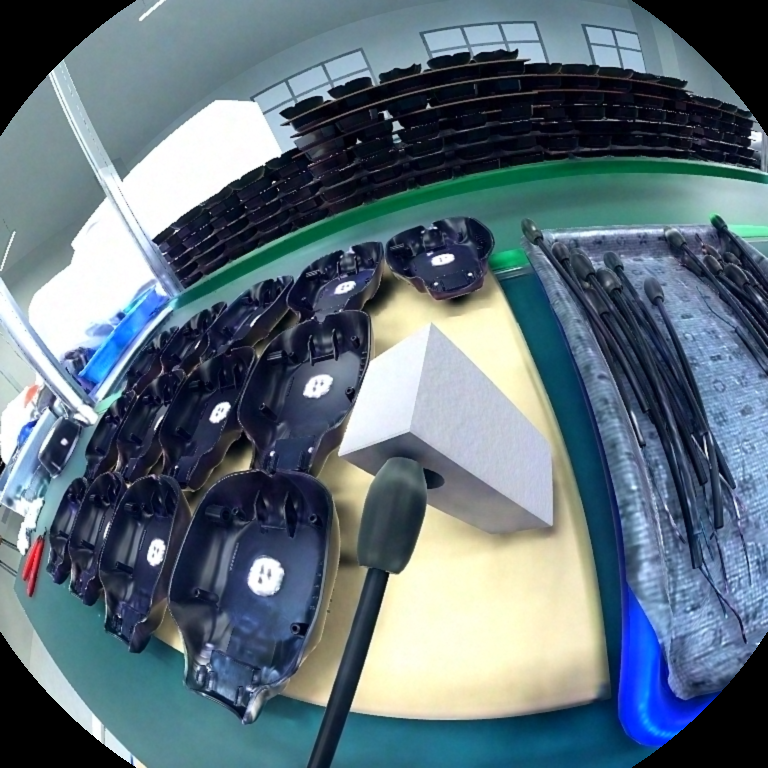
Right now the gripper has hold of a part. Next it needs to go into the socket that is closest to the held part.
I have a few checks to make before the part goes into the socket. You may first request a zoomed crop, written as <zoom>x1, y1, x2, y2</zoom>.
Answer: <zoom>210, 420, 550, 760</zoom>
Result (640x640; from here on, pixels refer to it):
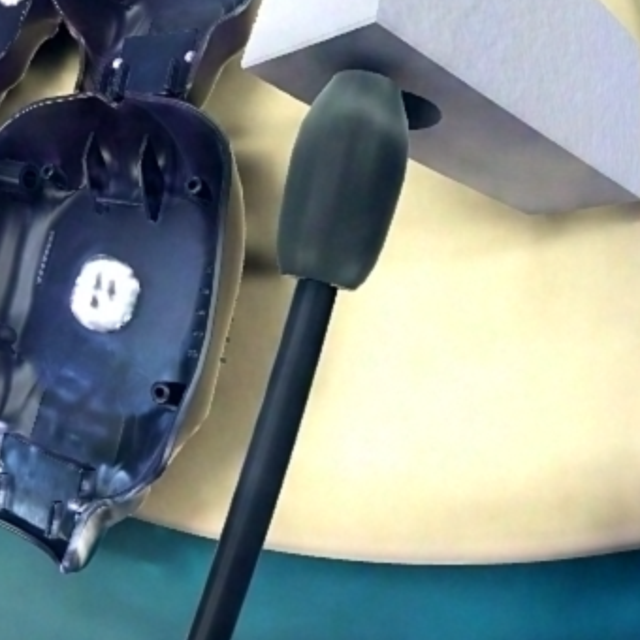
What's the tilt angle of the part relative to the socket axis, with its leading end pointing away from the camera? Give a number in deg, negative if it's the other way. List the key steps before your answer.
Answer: If it were straight, the part would be seen about 65° from end-on
It's seen about 67° from end-on
Its rear end leans 67 - 65 = 2° further from the camera, so its leading end points nearer to the camera
So: -2
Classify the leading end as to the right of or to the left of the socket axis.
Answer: left
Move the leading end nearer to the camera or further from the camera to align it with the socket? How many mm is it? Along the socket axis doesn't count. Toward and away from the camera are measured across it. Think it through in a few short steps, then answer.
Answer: Leading end at (366, 85), socket at (390, 110)
Gap along the axis ≈ 1.7 mm
Pushed straight in, it lands at (369, 74)
Its miss has a component of 31.0 px nearer to the camera
Scale that way ≈ 2.83 px/mm
Offset = 31.0 / 2.83 = 11.0 mm
So: 11.0 mm further
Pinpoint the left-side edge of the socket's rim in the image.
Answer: (339, 100)
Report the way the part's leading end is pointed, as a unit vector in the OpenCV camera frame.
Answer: [0.23, -0.77, 0.60]
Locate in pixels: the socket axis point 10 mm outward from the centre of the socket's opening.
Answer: (378, 171)
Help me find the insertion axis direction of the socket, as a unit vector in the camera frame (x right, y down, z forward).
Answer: [0.22, -0.75, 0.62]
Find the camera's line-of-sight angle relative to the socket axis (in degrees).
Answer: 67
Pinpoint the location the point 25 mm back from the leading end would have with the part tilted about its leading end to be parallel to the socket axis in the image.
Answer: (324, 267)
